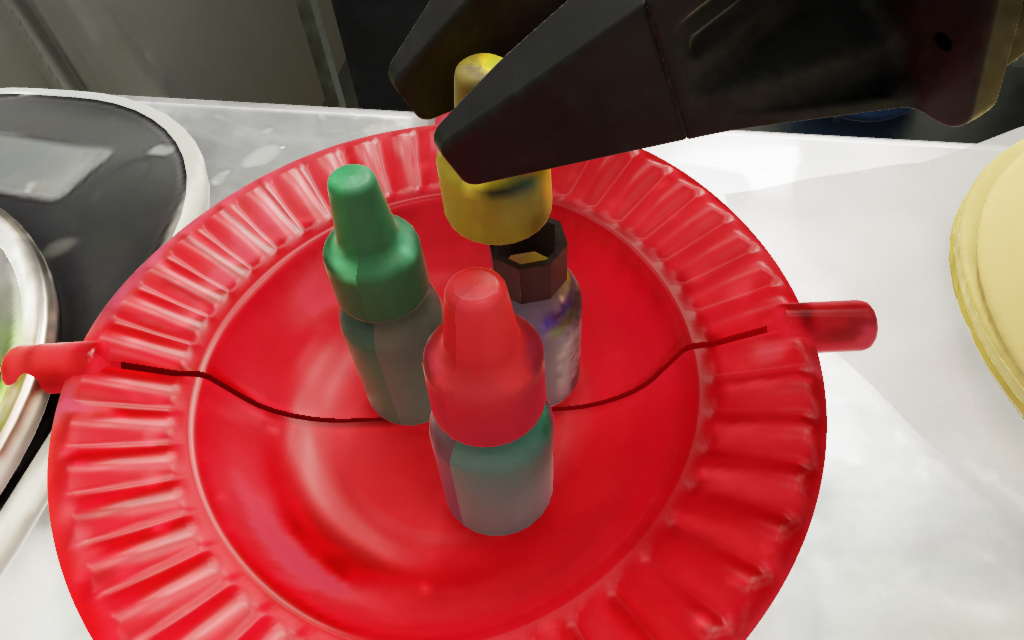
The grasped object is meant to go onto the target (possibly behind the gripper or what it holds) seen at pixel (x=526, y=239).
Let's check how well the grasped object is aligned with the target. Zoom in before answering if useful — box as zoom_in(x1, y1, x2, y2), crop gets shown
zoom_in(320, 40, 660, 380)
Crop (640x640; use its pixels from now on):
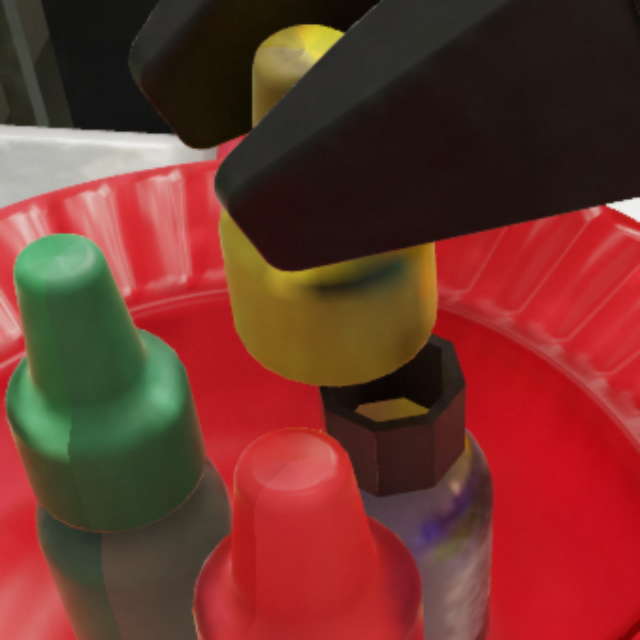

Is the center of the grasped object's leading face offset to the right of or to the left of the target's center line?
left

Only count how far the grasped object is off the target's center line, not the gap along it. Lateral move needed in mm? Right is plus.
5 mm

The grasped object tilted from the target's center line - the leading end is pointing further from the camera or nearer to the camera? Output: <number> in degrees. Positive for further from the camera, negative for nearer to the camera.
0

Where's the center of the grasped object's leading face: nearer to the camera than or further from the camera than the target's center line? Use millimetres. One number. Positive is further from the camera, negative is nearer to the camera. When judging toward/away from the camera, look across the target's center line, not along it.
-2

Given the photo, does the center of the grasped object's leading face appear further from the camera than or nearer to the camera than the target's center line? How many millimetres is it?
nearer, 2 mm
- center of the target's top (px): (389, 374)
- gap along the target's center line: 11 mm
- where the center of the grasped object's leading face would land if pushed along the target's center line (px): (341, 388)
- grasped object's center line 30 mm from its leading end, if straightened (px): (312, 52)
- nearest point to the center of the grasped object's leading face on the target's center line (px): (385, 300)
